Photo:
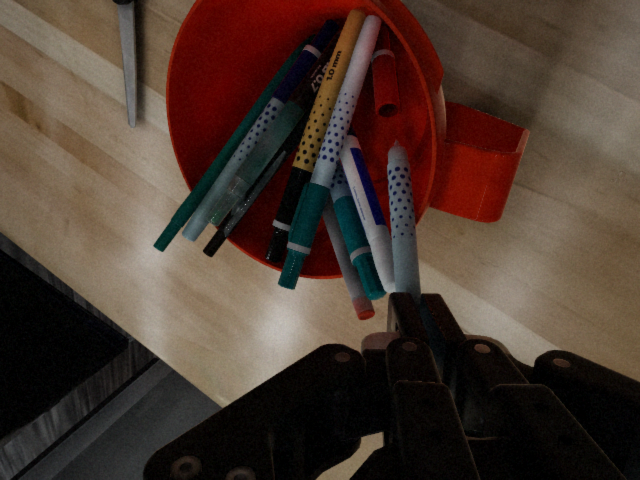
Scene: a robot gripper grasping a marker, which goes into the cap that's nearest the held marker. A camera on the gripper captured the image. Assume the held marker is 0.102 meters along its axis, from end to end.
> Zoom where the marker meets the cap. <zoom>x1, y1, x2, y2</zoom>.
<zoom>330, 60, 470, 200</zoom>
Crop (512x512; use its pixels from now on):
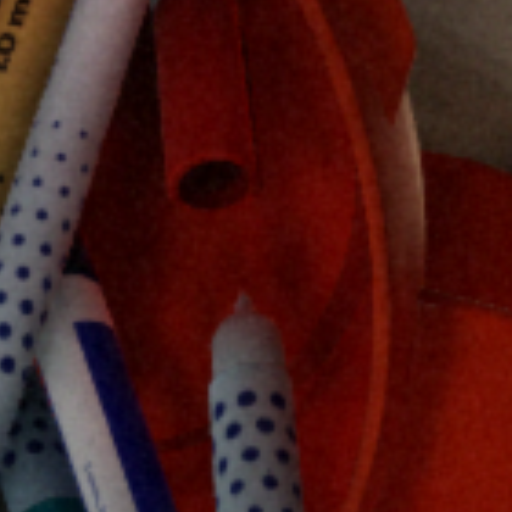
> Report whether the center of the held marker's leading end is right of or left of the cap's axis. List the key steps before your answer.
Leading end at (243, 292), cap at (213, 185)
Gap along the axis ≈ 15.5 mm
Pushed straight in, it lands at (233, 196)
Its miss has a component of 18.3 px right
Scale that way ≈ 7.9 px/mm
Offset = 18.3 / 7.9 = 2.3 mm
Answer: right
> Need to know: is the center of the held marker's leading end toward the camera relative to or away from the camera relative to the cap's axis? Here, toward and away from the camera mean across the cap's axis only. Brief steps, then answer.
Leading end at (243, 292), cap at (213, 185)
Gap along the axis ≈ 15.5 mm
Pushed straight in, it lands at (233, 196)
Its miss has a component of 13.5 px away from the camera
Scale that way ≈ 5.21 px/mm
Offset = 13.5 / 5.21 = 2.6 mm
Answer: away
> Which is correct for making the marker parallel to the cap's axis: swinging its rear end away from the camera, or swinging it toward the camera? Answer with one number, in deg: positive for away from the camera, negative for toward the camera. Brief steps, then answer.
If it were straight, the marker would be seen about 53° from end-on
It's seen about 49° from end-on
Its rear end leans 53 - 49 = 4° toward the camera, so its leading end points away from the camera
Answer: +4
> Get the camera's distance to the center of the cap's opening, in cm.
22.5 cm
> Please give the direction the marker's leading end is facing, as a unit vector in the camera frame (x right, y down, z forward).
[0.02, -0.88, 0.48]
